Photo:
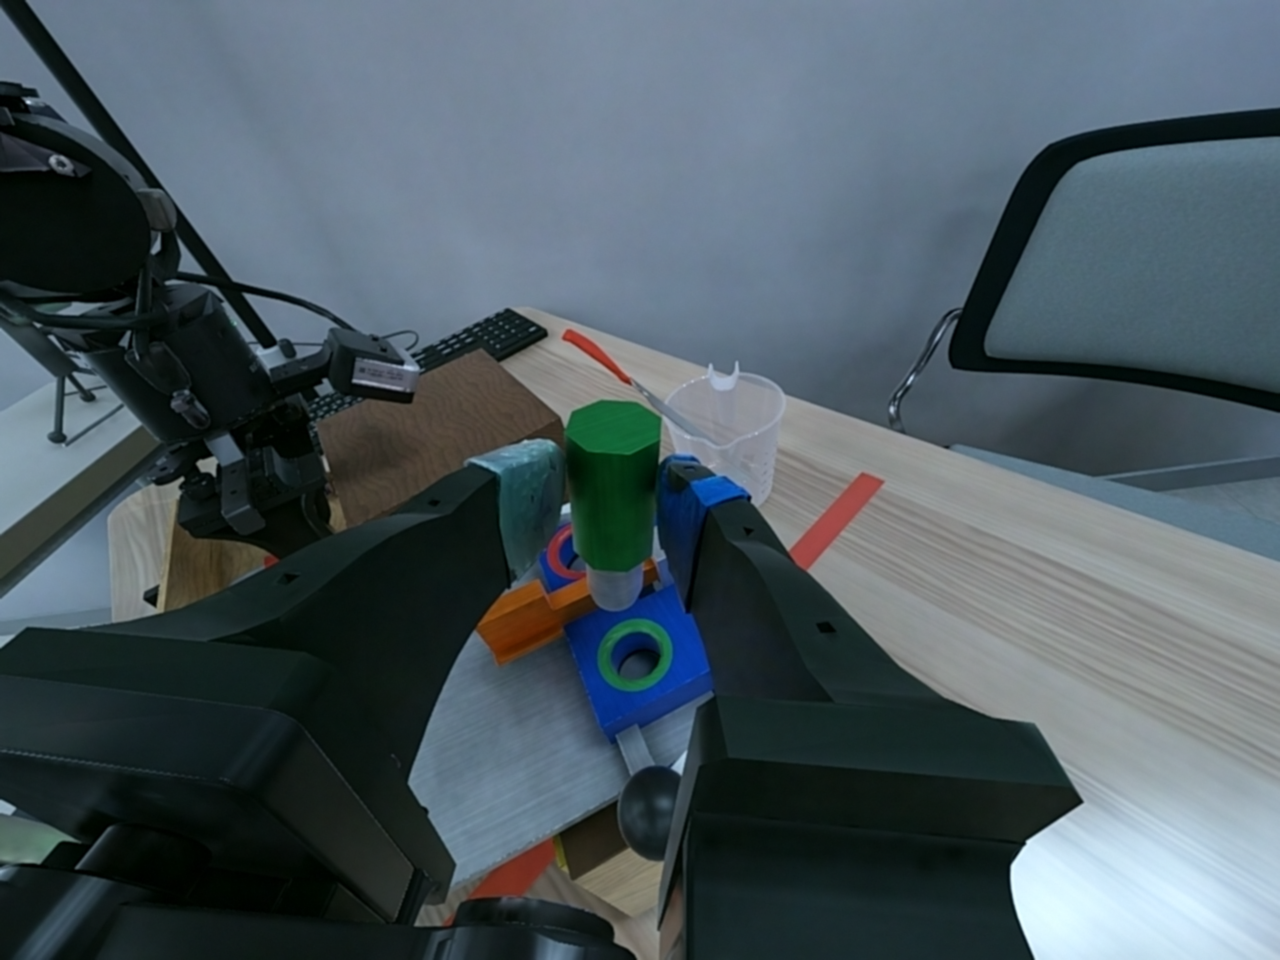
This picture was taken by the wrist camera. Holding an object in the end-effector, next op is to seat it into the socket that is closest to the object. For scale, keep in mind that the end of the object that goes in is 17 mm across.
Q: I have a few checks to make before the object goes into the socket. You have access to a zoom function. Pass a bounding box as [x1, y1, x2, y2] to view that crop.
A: [460, 400, 760, 700]
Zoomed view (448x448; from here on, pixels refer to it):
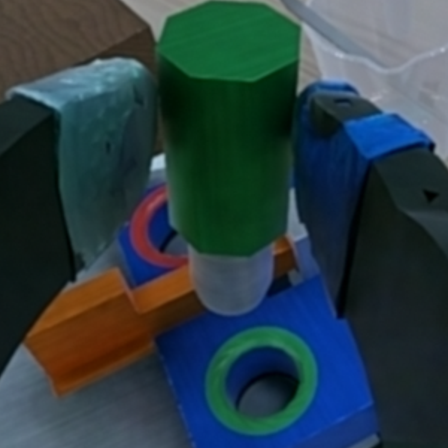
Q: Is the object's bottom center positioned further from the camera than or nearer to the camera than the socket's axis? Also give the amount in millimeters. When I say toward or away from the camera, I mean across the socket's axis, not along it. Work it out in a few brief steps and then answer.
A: Bottom at (231, 287), socket at (260, 377)
Gap along the axis ≈ 32.2 mm
Pushed straight in, it lands at (258, 362)
Its miss has a component of 15.2 px further from the camera
Scale that way ≈ 3.8 px/mm
Offset = 15.2 / 3.8 = 4.0 mm
Answer: 4.0 mm further
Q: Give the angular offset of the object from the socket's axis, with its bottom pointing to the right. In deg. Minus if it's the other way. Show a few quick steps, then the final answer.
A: Bottom at (231, 287)
50 mm back along its center line: (230, 103)
If it were straight, that would be at (169, 117)
The difference has a component of 62.6 px to the right
At about 6.01 px/mm, that's 62.6 / 6.01 = 10.4 mm
Its back end leans asin(10.4 / 50) = 12° that way, so its bottom points to the left
Answer: -12
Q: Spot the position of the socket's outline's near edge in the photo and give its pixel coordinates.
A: (274, 415)
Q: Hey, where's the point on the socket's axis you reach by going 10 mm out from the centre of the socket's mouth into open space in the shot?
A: (253, 356)
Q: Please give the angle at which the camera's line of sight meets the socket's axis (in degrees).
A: 29
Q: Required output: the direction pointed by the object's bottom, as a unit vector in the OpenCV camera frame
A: [-0.03, 0.77, 0.64]
